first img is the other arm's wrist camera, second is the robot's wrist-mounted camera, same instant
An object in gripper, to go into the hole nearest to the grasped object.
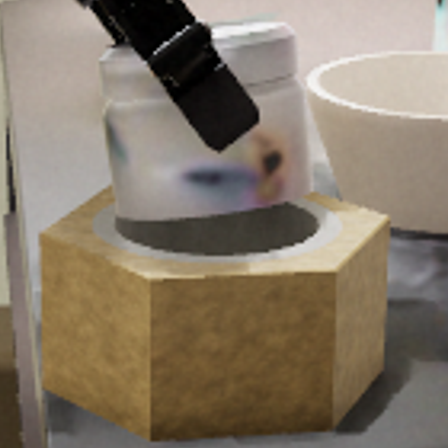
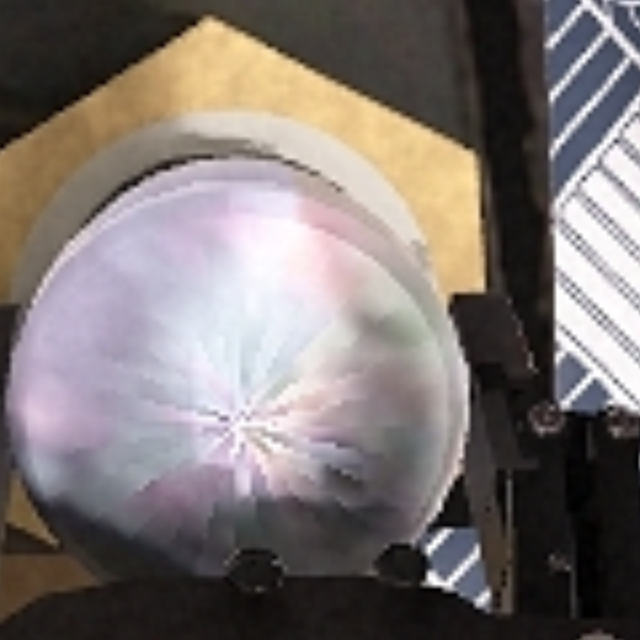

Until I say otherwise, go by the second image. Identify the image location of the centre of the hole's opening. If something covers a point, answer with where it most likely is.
[230, 330]
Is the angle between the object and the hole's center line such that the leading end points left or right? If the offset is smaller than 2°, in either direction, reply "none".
right
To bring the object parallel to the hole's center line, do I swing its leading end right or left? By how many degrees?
10.2° left
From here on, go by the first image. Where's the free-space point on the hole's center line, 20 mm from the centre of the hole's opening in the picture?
[217, 159]
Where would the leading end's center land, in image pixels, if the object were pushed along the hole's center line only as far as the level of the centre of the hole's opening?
[215, 222]
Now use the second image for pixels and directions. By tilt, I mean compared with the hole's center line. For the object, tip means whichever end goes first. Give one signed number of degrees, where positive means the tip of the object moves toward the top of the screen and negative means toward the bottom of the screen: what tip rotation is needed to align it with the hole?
-6.6
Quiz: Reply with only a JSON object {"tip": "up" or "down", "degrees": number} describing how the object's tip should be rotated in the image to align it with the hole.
{"tip": "down", "degrees": 6.6}
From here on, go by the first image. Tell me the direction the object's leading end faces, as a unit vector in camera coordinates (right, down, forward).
[0.13, 0.96, 0.25]
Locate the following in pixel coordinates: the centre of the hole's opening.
[216, 223]
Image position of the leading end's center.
[215, 201]
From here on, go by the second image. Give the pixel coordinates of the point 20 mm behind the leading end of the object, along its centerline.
[235, 366]
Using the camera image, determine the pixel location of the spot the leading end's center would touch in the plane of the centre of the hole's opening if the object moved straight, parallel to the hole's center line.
[226, 332]
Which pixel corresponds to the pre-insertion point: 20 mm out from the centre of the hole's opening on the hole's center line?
[254, 343]
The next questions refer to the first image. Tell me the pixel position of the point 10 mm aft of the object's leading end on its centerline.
[211, 168]
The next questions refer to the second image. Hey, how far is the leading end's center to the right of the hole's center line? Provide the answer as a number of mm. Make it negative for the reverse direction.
-1
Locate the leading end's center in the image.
[234, 336]
